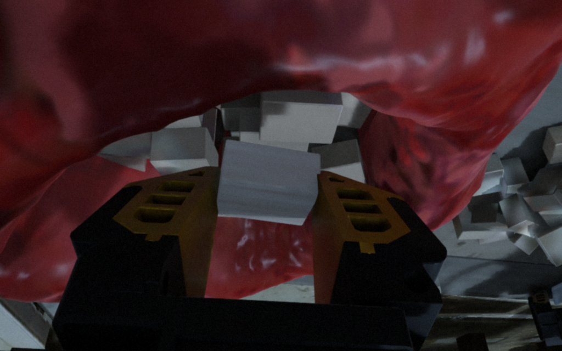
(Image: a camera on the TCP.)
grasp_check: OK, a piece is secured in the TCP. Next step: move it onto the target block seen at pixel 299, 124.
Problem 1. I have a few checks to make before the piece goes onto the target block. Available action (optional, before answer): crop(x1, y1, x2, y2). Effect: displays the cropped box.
crop(90, 0, 350, 260)
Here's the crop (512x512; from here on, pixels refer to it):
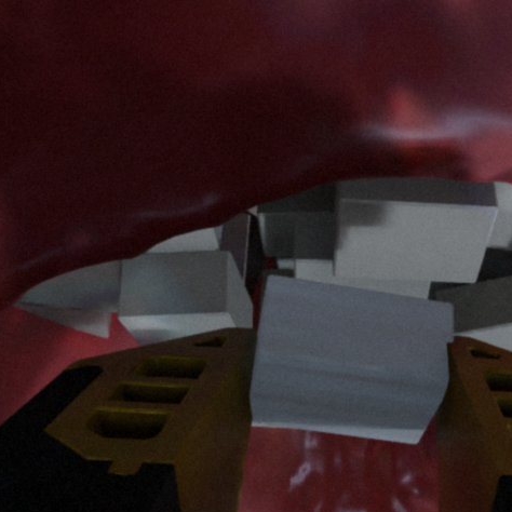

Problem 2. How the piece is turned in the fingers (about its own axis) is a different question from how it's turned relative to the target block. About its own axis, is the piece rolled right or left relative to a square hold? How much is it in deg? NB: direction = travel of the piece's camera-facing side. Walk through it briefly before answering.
Across its leading end, its midline runs from (260,313) to (435,339)
Square in the fingers, that would run from (260,321) to (437,331)
So it's rolled about 9° right
Final answer: right, 9°

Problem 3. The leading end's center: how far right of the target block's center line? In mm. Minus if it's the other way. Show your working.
Leading end at (349,326), target block at (411,245)
Gap along the axis ≈ 32.0 mm
Pushed straight on, it lands at (348,209)
Its miss has a component of 61.8 px left
Scale that way ≈ 4.41 px/mm
Offset = 61.8 / 4.41 = 14.0 mm
Final answer: -14.0

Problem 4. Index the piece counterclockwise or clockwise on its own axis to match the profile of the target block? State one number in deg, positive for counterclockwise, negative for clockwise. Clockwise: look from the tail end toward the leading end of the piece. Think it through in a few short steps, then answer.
Across its leading end, its midline runs from (260,313) to (435,339)
Matched to the target block, that would run from (260,318) to (437,334)
So it's rolled about 7° clockwise
Final answer: 7

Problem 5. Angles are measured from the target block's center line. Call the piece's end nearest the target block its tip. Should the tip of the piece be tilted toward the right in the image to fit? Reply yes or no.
no

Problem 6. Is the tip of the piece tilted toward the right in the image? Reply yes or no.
yes

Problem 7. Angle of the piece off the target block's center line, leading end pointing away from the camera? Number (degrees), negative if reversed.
-1

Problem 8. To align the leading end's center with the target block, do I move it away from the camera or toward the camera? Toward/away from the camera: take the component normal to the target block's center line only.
away

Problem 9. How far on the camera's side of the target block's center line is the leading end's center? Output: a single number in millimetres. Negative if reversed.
12.7
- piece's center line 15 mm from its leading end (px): (345,391)
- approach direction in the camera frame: [-0.02, -0.82, 0.57]
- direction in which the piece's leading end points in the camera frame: [0.04, -0.84, 0.55]
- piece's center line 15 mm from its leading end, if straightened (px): (349,390)
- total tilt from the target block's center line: 4°
